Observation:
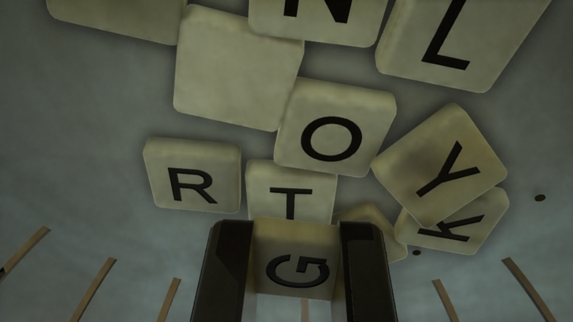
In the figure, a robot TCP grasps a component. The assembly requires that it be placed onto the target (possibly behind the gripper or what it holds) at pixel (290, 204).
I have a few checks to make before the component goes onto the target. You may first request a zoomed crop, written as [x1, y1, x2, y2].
[210, 122, 410, 322]
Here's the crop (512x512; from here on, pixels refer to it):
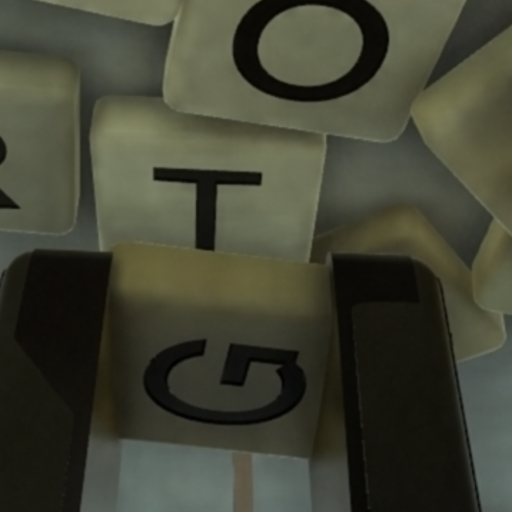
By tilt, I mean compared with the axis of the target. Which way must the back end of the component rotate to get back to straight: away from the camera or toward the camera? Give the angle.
Away from the camera, 5°
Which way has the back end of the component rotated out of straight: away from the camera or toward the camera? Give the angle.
Toward the camera, 5°
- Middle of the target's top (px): (205, 212)
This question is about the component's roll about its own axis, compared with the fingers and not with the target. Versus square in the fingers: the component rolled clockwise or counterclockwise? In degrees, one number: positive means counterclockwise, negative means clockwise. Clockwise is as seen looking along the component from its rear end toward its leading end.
-7
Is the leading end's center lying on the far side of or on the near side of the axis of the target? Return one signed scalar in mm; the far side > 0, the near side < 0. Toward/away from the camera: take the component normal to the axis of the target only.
-2.3
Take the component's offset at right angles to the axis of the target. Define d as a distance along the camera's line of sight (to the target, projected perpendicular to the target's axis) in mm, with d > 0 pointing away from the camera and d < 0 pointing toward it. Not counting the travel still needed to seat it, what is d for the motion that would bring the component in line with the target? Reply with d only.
2.3
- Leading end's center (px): (223, 330)
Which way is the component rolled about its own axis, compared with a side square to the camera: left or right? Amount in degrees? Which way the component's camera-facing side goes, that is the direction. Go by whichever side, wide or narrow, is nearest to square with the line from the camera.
Right, 8 deg
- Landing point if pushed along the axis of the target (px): (228, 196)
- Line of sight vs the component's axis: 54 deg
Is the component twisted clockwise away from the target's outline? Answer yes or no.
Yes
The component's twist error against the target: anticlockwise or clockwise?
The twist error is clockwise.
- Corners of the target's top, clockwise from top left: (85, 133), (330, 144), (308, 280), (98, 269)
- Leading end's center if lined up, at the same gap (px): (197, 345)
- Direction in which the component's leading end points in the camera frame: [0.04, -0.67, 0.74]
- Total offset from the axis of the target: 3.0 mm
